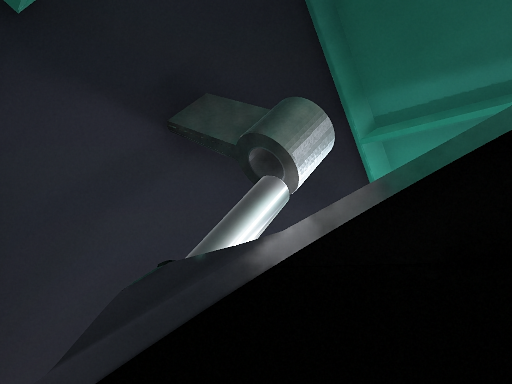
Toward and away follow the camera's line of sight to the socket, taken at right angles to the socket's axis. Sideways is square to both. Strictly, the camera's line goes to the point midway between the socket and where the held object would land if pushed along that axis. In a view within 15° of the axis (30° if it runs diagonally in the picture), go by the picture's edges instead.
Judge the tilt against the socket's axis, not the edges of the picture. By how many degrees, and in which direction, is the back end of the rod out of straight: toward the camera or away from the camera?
5°, toward the camera
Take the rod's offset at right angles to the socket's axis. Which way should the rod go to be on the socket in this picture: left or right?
left
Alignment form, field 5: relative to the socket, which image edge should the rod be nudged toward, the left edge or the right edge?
Left edge
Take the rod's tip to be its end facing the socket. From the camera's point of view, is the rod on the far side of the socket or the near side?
The far side
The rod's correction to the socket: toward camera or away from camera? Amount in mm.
Toward camera, 3 mm.
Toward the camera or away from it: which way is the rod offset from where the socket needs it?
Away
